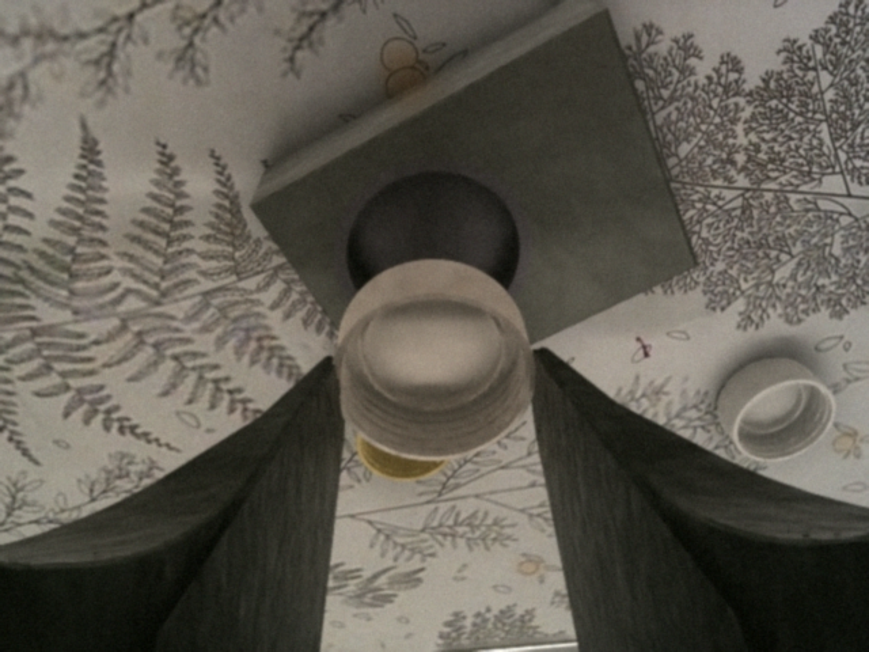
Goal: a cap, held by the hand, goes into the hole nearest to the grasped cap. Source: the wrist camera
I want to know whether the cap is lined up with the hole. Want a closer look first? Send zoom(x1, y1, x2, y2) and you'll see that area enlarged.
zoom(160, 50, 560, 450)
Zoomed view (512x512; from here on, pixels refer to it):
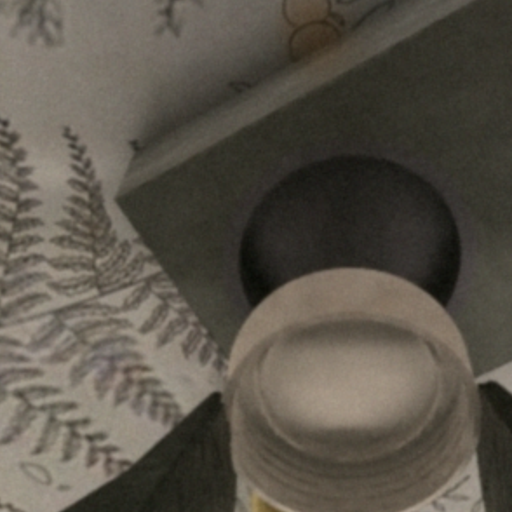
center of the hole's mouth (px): [351, 264]
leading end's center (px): [348, 370]
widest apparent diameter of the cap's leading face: 232 px
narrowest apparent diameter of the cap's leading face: 197 px
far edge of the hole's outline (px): [366, 358]
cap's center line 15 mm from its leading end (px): [350, 421]
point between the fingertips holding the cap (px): [349, 374]
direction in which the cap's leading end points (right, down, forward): [-0.02, -0.52, 0.86]

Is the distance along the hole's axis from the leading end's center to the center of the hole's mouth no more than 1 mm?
no
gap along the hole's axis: 21 mm
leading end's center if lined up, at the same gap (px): [360, 317]
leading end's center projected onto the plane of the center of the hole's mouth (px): [340, 313]

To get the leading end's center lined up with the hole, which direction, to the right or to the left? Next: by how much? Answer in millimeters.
right, 3 mm

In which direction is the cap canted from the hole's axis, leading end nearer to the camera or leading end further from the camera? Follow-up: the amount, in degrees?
0°

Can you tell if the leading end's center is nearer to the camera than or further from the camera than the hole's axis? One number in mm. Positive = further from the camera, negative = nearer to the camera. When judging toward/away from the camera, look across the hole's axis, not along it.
10

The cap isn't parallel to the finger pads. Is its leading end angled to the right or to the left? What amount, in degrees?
0°
